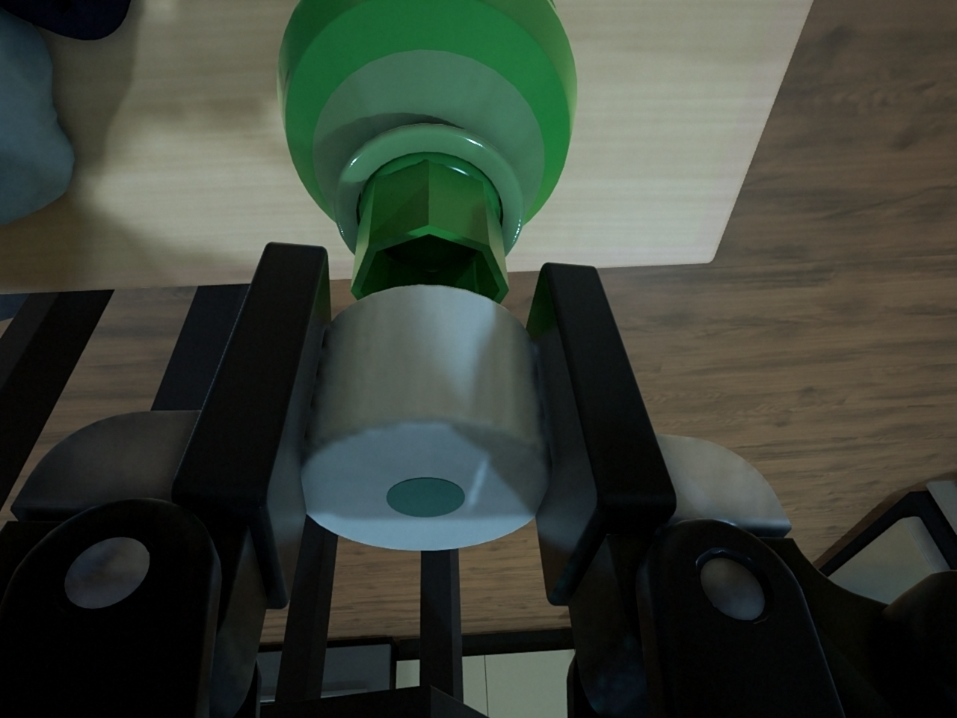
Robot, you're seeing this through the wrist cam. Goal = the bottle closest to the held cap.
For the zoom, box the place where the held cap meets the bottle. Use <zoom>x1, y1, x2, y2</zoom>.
<zoom>220, 150, 660, 590</zoom>
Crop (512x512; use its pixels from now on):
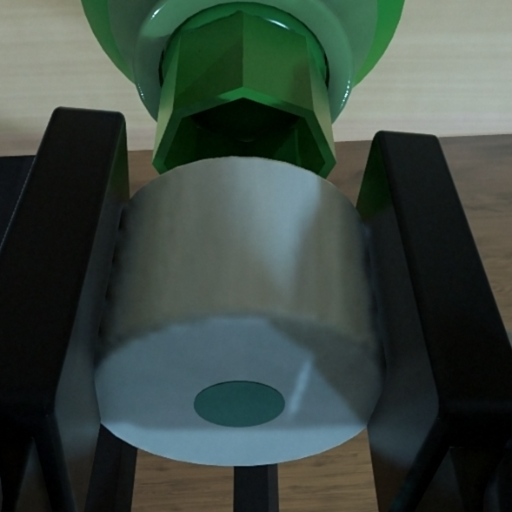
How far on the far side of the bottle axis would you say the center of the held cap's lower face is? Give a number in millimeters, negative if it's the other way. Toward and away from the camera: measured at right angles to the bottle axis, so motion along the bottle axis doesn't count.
-0.1
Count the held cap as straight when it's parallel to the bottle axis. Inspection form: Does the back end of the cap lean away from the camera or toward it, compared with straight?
The back end leans 2° toward the camera.
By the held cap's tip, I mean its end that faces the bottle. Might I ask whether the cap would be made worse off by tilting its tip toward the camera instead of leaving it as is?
No
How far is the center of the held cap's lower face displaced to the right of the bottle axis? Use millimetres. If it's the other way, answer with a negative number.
-0.3
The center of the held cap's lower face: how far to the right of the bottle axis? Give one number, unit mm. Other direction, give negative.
-0.3
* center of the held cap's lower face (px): [242, 249]
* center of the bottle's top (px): [245, 163]
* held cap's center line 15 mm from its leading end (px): [240, 356]
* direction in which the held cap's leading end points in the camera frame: [-0.05, -0.74, 0.67]
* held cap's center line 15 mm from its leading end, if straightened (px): [241, 359]
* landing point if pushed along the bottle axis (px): [242, 162]
